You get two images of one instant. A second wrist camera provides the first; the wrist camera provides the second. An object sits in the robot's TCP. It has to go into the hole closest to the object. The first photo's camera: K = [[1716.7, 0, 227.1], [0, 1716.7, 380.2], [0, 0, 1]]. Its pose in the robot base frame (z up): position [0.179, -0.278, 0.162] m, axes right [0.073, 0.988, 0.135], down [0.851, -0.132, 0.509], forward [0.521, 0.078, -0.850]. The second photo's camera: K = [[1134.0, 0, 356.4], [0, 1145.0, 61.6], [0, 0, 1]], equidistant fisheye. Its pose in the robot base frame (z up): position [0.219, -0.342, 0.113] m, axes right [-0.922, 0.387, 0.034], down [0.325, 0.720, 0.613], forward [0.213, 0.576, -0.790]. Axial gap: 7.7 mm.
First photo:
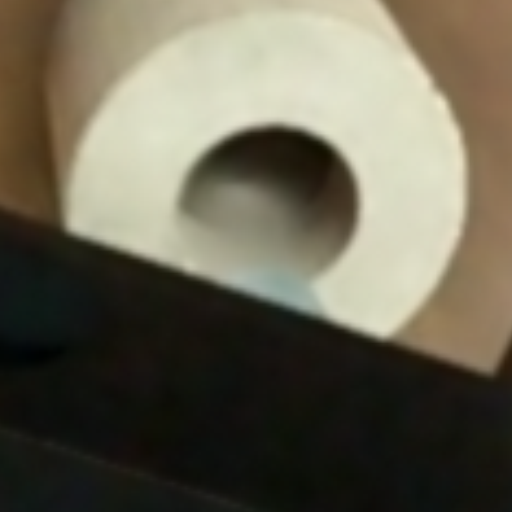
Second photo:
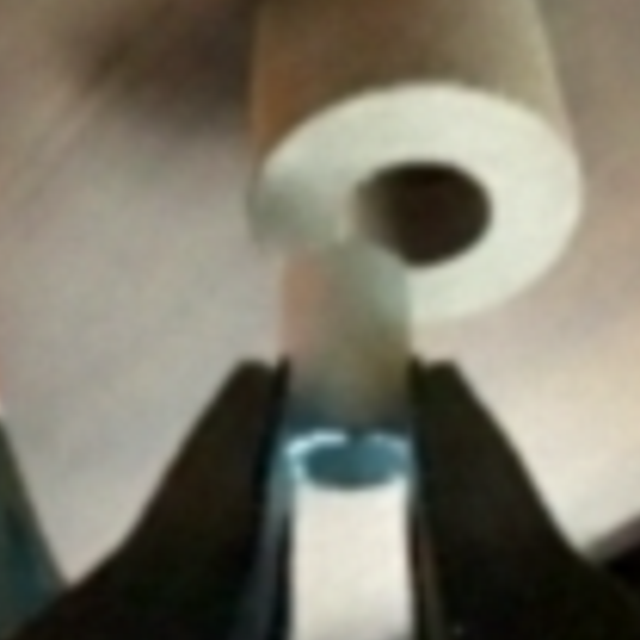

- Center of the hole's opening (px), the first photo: (268, 212)
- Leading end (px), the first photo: (252, 331)
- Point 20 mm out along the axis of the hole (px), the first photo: (309, 325)
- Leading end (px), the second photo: (344, 275)
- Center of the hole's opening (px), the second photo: (416, 217)
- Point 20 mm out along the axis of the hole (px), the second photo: (431, 374)
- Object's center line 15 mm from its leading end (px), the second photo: (348, 410)
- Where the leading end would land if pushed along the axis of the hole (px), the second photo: (342, 219)
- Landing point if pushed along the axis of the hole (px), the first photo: (239, 288)
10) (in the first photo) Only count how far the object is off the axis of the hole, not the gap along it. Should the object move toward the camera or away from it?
toward
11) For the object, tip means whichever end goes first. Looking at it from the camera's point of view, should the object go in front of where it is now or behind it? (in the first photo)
front
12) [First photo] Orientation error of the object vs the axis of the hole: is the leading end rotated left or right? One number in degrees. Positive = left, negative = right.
5
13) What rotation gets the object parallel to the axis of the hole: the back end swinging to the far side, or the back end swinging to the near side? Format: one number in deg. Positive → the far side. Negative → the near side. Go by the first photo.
-4
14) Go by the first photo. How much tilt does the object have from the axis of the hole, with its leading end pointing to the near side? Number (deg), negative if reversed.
4
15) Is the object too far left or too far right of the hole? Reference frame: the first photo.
left
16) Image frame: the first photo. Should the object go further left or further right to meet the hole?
right
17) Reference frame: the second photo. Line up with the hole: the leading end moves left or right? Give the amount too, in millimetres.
7.6 mm right
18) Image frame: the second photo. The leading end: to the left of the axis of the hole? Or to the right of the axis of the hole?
Left
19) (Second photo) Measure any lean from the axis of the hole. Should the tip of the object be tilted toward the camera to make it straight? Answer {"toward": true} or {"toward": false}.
{"toward": false}
